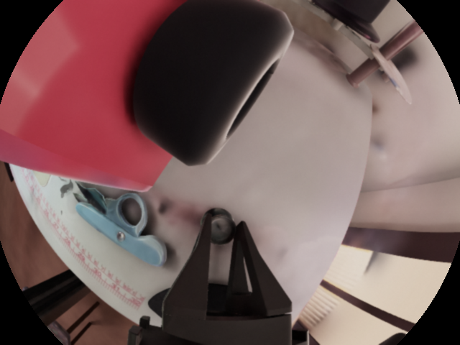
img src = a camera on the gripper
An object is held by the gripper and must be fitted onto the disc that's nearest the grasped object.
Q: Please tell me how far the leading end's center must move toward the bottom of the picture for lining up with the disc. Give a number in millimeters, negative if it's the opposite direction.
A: -3.9
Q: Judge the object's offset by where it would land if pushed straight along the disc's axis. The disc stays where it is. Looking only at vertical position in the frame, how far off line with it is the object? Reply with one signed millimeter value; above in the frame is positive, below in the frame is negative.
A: -3.9 mm
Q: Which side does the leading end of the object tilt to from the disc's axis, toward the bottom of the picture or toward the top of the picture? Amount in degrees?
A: Unclear from this view: somewhere between 22° up and 23° down. A closer look or another angle would help.
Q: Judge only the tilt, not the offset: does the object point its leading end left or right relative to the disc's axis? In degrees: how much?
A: Can't tell exactly from this view: somewhere between 21° left and 23° right. I'd look again from closer, or from another side.
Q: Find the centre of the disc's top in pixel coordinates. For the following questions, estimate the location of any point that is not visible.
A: [217, 224]
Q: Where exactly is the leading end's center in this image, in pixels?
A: [220, 229]
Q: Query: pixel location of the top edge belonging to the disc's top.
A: [217, 208]
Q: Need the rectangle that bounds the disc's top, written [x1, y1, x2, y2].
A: [200, 208, 234, 240]
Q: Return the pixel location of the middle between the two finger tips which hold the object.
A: [224, 220]
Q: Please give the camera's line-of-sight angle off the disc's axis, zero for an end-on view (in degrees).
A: 10
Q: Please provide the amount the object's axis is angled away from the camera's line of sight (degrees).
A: 18
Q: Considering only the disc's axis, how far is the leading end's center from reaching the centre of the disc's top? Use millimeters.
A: Hard to tell when looking along the axis: roughly 0 to 16 mm. A side view would help.
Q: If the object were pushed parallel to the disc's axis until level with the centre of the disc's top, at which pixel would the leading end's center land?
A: [220, 229]
